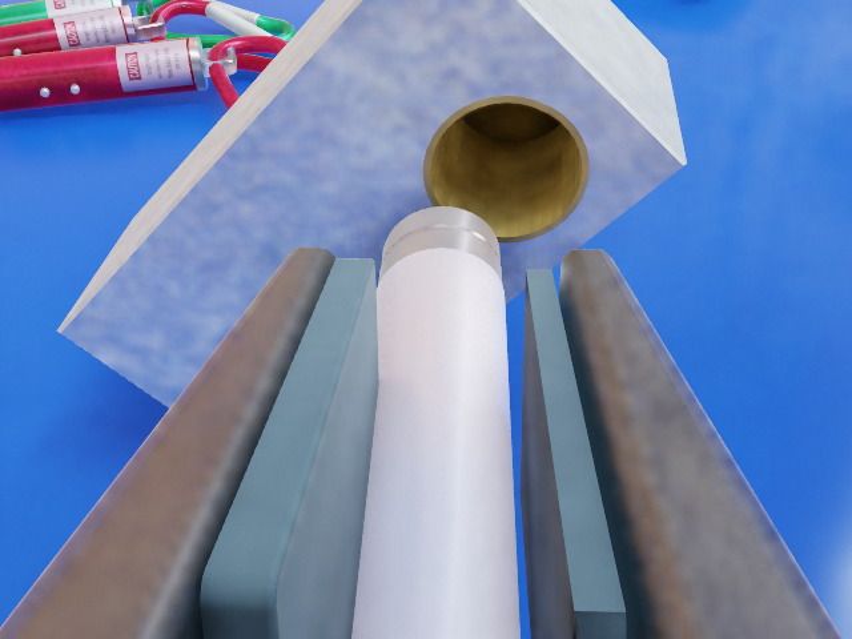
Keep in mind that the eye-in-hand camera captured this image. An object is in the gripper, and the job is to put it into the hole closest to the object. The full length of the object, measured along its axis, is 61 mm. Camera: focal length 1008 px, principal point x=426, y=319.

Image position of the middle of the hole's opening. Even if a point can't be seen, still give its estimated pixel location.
x=505, y=173

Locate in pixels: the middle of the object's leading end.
x=441, y=247

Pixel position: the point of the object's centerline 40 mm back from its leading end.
x=417, y=568

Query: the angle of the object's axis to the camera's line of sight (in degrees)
35.6 deg

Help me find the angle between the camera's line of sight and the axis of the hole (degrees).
28.3 deg

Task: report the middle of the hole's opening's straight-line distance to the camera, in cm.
11.0 cm

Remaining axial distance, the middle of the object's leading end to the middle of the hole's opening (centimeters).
0.98 cm

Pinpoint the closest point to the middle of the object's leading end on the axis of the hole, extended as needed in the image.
x=500, y=219

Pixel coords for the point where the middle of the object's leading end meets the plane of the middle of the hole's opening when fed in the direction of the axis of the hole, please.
x=450, y=200

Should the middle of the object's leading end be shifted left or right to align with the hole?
right

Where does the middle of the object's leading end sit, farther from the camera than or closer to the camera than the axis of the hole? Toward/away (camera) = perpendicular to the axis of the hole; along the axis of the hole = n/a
farther

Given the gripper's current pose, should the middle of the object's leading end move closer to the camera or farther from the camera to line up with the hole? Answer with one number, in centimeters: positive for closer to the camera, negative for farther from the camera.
0.43

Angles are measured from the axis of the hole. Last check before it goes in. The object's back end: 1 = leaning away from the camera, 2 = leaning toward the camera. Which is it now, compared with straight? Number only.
1

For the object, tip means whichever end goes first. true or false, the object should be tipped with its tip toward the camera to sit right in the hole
false

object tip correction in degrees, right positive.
3.8
